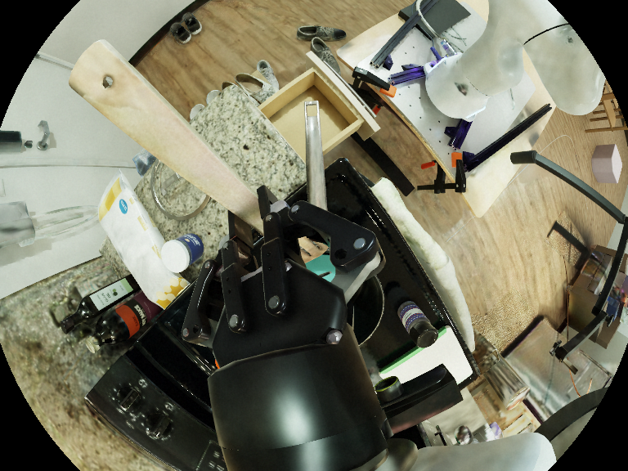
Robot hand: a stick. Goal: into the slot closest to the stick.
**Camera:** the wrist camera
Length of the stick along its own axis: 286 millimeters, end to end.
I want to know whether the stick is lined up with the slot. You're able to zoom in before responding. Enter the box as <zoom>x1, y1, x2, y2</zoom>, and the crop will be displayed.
<zoom>180, 140, 380, 340</zoom>
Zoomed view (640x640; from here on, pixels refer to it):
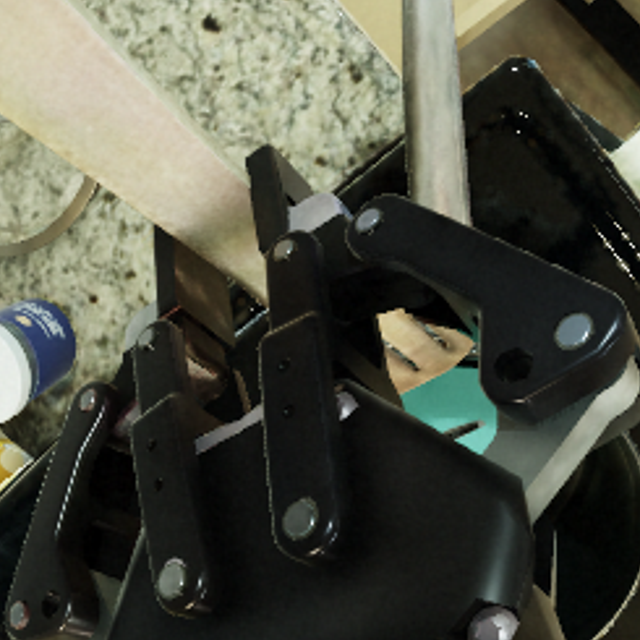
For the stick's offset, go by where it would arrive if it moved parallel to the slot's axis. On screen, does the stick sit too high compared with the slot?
Yes
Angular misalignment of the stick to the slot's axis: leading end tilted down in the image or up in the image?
Down
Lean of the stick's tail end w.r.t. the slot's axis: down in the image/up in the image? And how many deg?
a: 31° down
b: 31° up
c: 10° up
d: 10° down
c
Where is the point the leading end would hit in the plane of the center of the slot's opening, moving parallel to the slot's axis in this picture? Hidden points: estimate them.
(454, 399)
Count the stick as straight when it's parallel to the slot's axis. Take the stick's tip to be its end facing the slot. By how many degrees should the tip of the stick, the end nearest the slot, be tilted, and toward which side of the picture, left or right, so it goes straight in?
13° to the left
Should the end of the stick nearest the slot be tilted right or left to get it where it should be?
left
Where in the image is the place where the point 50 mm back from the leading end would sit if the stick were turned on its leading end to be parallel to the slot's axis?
(403, 358)
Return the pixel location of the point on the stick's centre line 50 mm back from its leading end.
(371, 333)
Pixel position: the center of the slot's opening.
(429, 444)
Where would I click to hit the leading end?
(428, 378)
